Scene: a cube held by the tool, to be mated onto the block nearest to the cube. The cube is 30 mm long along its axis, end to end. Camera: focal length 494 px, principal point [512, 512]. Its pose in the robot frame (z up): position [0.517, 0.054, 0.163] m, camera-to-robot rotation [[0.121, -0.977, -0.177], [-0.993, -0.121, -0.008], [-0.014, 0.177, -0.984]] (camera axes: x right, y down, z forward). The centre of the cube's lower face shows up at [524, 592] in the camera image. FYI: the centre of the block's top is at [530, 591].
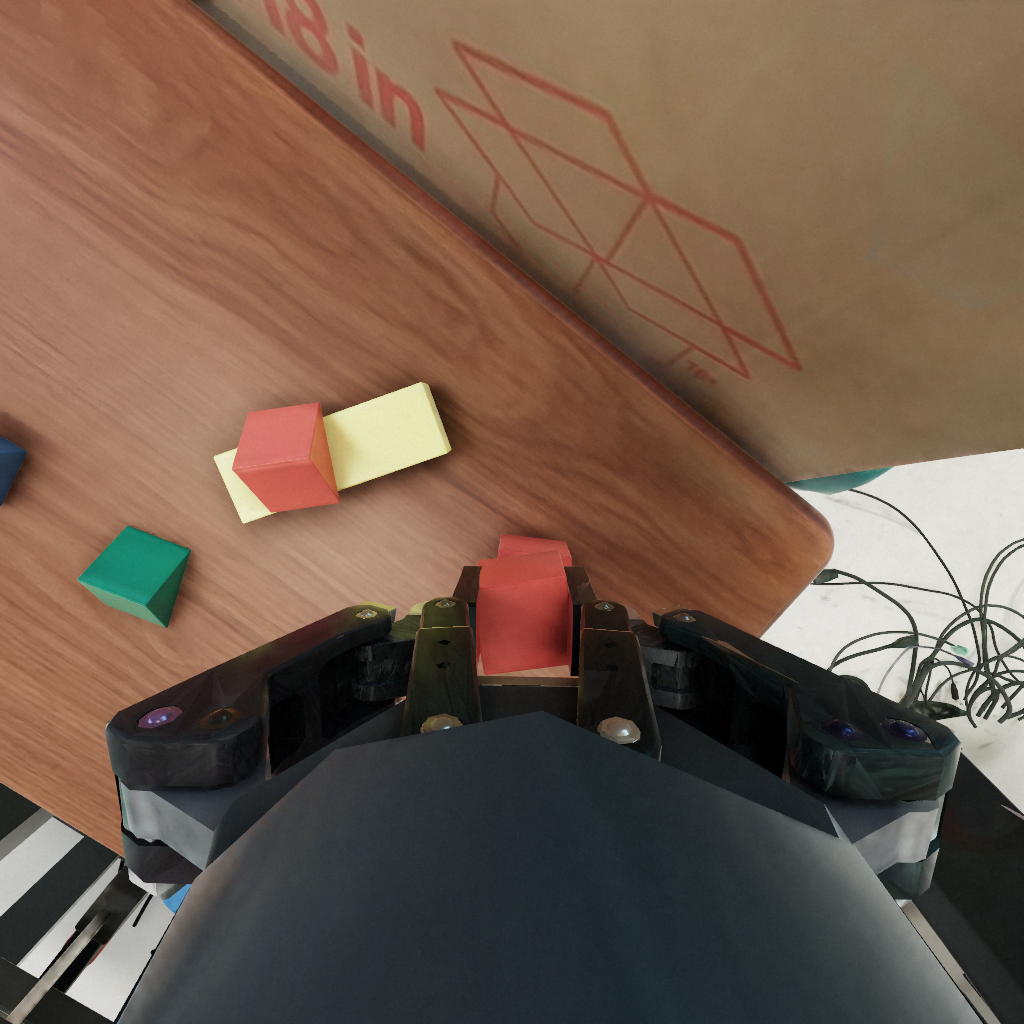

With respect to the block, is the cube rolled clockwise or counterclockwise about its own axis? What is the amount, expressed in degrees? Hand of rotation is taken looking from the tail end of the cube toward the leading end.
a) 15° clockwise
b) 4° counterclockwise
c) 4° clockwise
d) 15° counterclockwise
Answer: d
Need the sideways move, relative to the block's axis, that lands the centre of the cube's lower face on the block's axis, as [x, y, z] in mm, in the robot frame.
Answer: [-2.8, -3.0, 0.0]
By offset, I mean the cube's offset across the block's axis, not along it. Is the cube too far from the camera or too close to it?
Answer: Too close to the camera, by 3.3 mm.
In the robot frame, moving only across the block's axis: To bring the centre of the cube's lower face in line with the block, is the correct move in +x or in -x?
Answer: -x
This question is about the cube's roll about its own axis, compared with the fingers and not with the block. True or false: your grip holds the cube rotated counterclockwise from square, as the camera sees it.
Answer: True
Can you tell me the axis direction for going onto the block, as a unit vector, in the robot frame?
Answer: [0.00, 0.00, -1.00]
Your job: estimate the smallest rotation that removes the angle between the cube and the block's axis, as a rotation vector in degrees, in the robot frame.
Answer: [0, 1, 0]
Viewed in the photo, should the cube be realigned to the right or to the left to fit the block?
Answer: Right
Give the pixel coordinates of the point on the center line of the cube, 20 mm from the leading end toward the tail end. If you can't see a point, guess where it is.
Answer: [524, 614]
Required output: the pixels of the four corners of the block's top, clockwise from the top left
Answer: [497, 549], [573, 558], [562, 631], [488, 622]
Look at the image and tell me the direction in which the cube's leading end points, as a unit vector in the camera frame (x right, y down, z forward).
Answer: [0.01, -0.19, 0.98]
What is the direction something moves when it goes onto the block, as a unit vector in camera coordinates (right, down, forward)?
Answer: [0.01, -0.18, 0.98]
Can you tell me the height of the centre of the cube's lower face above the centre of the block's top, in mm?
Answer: 10.9 mm
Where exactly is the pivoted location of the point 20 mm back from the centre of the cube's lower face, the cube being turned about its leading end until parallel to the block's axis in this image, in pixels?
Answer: [524, 613]
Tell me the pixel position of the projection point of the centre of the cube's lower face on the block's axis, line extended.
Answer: [531, 601]
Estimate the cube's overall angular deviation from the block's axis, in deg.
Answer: 1°
